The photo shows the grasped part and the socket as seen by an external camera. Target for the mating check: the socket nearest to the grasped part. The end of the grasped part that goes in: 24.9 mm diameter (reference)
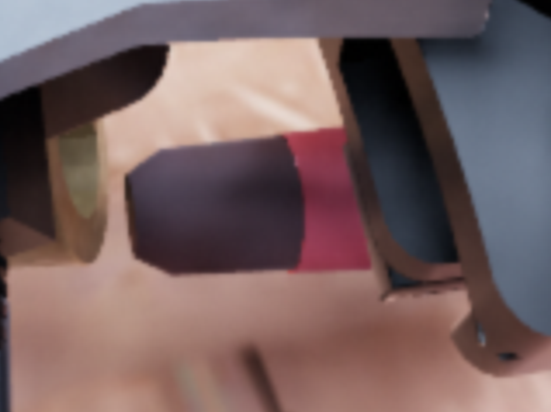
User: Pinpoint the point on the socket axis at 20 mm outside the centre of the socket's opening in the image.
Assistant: (191, 126)
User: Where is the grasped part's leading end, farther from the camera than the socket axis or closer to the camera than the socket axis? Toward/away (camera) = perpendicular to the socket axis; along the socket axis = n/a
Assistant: Farther
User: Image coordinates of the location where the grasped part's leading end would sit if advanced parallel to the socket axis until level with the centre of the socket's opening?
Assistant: (101, 217)
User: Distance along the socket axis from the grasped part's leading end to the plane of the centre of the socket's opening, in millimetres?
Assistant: 6 mm
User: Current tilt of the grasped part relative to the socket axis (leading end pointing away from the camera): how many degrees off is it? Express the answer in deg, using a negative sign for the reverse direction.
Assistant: -17
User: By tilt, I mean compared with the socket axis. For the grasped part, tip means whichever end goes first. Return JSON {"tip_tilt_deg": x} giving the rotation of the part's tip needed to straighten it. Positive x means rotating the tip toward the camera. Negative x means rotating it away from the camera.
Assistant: {"tip_tilt_deg": -17}
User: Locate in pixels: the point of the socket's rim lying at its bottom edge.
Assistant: (87, 218)
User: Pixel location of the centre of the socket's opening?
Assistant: (79, 138)
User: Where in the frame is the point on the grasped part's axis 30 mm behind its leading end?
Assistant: (282, 203)
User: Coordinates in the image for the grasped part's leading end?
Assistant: (130, 215)
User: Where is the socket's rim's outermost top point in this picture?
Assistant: (69, 58)
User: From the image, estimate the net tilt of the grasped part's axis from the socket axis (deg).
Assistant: 17°
